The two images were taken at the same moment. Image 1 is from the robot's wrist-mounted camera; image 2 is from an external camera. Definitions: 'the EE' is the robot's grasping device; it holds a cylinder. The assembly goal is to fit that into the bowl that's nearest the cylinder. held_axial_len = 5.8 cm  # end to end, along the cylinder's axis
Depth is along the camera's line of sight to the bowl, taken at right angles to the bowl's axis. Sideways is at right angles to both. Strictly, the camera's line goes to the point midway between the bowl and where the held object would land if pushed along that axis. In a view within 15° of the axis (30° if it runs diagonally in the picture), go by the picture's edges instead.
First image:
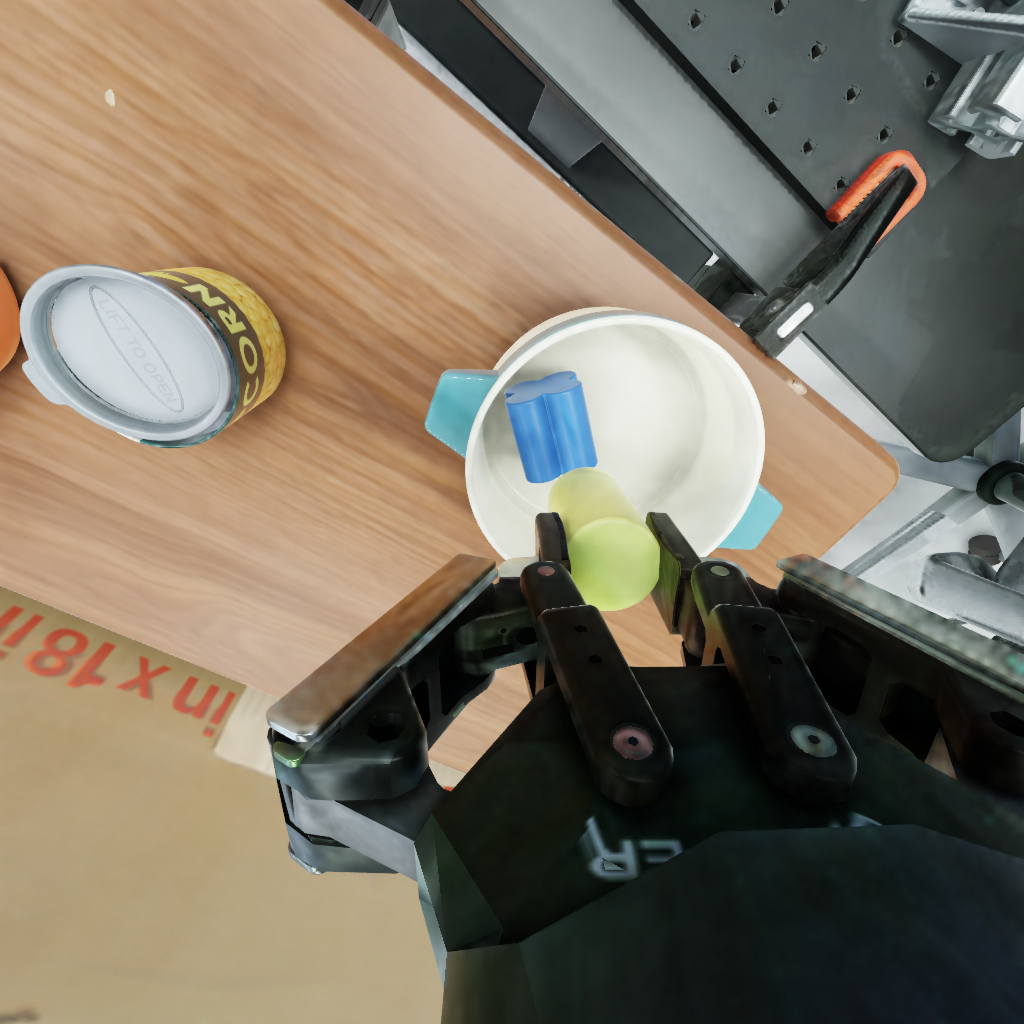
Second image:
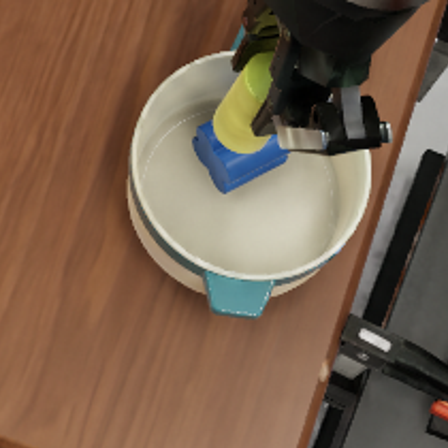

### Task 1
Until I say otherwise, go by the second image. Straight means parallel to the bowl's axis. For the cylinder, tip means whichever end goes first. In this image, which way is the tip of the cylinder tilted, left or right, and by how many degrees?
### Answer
Left, 5 degrees
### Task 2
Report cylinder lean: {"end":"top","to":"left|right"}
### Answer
{"end":"top","to":"right"}
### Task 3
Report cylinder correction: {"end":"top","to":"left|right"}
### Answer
{"end":"top","to":"left"}
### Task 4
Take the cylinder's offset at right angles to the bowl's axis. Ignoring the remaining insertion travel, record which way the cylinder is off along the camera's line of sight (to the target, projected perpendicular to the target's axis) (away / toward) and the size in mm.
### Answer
Away, 8.1 mm
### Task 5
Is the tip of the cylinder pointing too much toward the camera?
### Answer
Yes
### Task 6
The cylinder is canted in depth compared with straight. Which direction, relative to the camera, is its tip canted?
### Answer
Toward the camera
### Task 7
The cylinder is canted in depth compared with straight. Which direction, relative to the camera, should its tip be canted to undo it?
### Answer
Away from the camera
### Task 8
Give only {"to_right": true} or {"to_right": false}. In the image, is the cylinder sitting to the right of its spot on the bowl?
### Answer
{"to_right": false}
